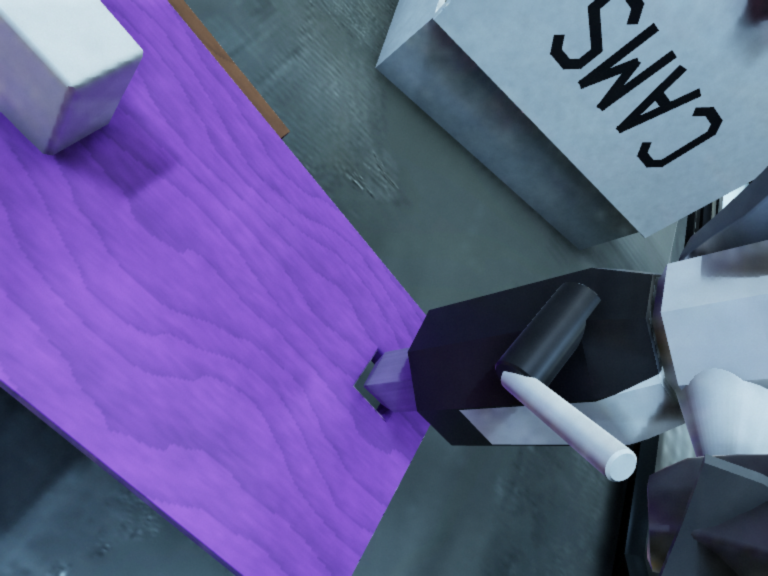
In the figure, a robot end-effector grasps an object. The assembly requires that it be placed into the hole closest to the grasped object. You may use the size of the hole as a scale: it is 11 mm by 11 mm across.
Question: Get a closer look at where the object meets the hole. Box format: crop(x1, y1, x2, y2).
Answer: crop(290, 270, 500, 480)
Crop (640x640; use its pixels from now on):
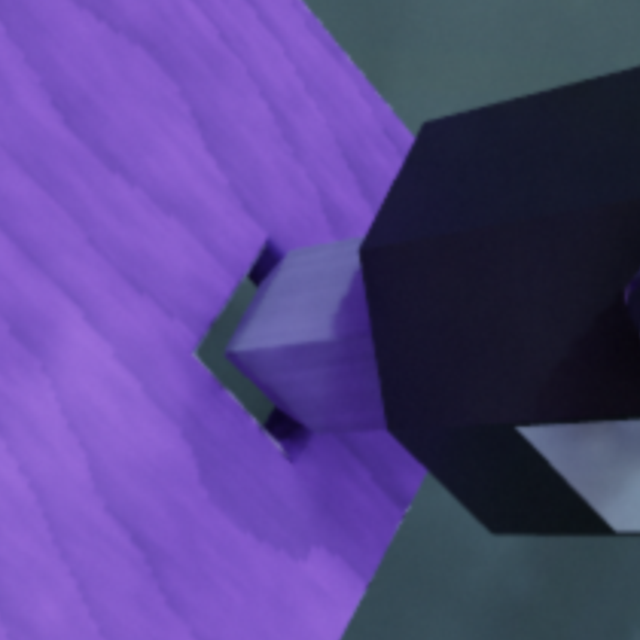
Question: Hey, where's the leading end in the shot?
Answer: (270, 345)
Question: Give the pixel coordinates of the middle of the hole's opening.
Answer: (281, 346)
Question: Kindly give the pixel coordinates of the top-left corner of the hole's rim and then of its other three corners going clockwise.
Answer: (271, 240), (359, 340), (291, 455), (195, 352)
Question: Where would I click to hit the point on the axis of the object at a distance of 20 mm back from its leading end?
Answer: (463, 320)
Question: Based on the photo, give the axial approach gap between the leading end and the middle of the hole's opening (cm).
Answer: 0.1
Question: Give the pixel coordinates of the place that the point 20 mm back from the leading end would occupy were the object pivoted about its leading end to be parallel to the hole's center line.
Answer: (457, 319)
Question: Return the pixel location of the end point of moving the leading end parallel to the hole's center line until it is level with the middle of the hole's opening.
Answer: (262, 347)
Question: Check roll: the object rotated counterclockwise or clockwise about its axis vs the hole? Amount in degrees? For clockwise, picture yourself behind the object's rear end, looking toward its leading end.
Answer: 4 degrees counterclockwise
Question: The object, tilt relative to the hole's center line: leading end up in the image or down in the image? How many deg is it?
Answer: 0 degrees
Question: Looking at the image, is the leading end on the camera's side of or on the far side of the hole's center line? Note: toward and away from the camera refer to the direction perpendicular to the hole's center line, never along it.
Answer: Camera's side
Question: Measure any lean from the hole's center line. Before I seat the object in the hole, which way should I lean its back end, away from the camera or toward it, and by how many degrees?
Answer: Toward the camera, by 2 degrees.
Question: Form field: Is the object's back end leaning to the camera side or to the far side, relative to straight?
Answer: The back end leans 2° to the far side.
